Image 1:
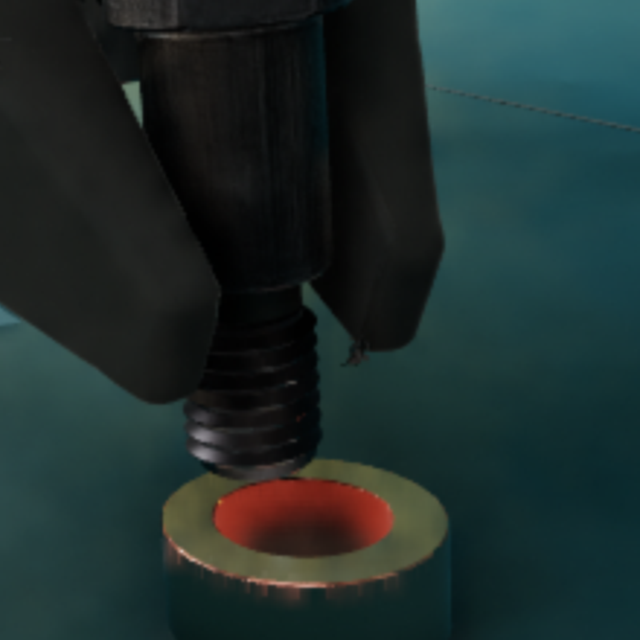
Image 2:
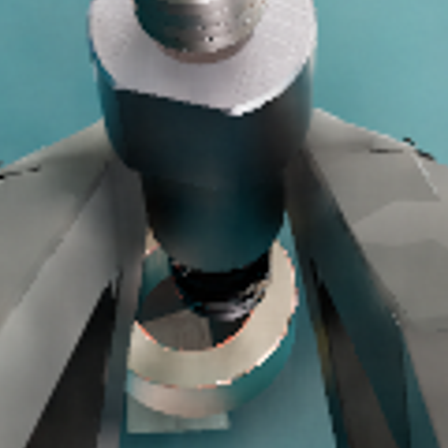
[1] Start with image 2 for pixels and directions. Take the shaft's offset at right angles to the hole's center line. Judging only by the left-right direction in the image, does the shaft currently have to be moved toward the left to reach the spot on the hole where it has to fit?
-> Yes

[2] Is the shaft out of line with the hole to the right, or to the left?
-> right

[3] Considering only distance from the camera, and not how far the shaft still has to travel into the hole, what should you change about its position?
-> Move it farther from the camera

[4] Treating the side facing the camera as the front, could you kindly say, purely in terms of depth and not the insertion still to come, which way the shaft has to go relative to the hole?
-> Toward the back
